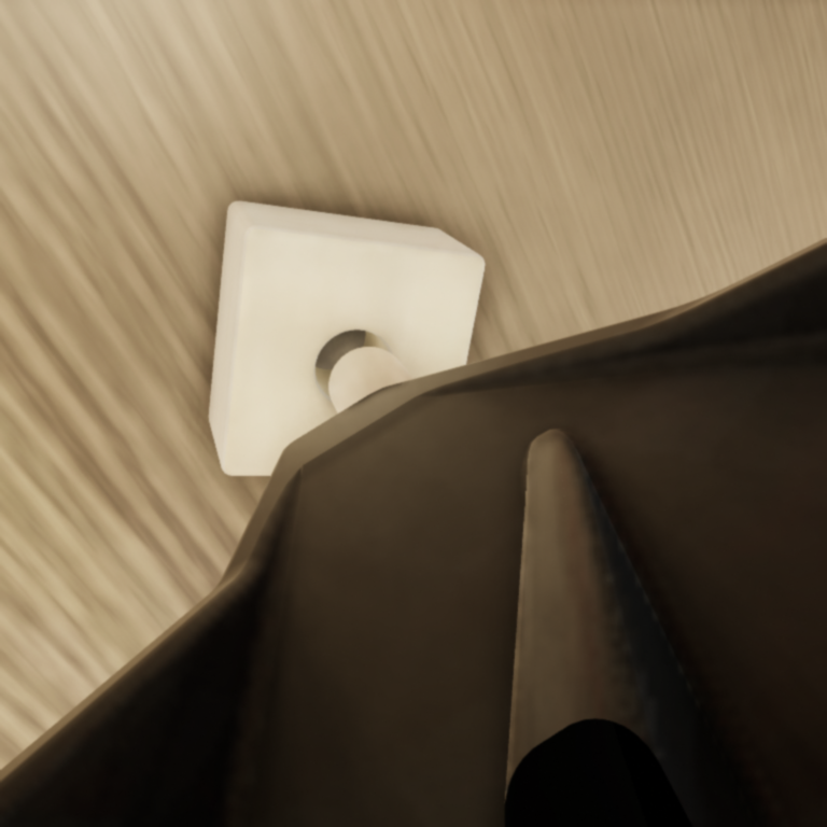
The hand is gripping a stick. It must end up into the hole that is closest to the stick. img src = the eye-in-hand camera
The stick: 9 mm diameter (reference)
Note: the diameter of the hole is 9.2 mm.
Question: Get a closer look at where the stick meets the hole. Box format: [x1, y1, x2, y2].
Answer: [280, 280, 440, 440]
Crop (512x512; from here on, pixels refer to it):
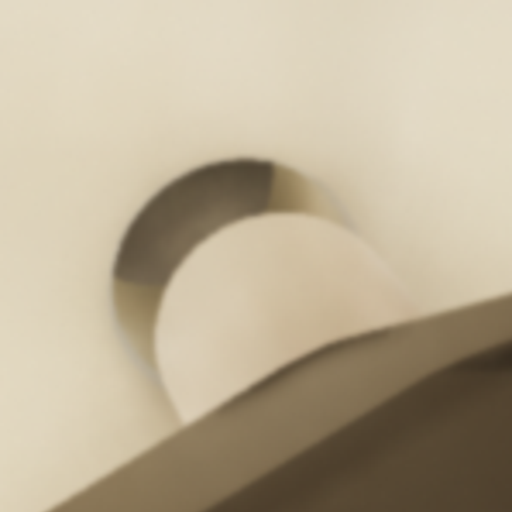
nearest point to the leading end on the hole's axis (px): (270,327)

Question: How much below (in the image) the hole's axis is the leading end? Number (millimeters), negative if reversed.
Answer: +0.2
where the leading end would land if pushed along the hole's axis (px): (246,288)
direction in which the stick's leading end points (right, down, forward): [-0.24, -0.32, 0.92]
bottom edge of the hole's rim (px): (243,403)

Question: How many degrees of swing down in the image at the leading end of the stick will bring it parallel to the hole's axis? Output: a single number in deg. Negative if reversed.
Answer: -4

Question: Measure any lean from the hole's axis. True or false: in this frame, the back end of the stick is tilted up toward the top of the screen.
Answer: True
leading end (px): (276,330)
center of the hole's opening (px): (240,285)
